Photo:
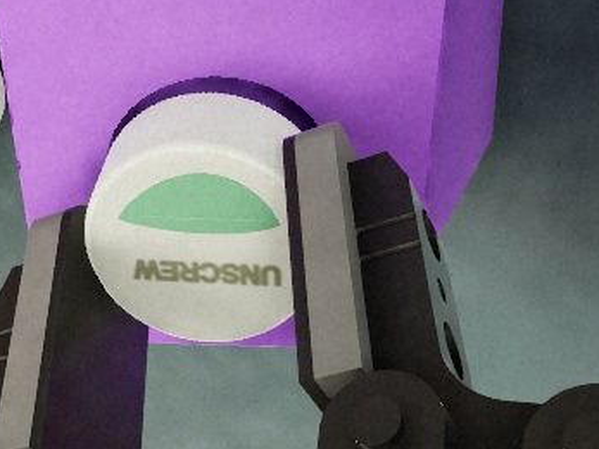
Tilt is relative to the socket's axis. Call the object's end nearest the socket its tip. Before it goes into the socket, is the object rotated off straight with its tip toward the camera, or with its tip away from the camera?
It's rotated with its tip away from the camera.

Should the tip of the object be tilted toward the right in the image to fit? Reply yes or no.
no
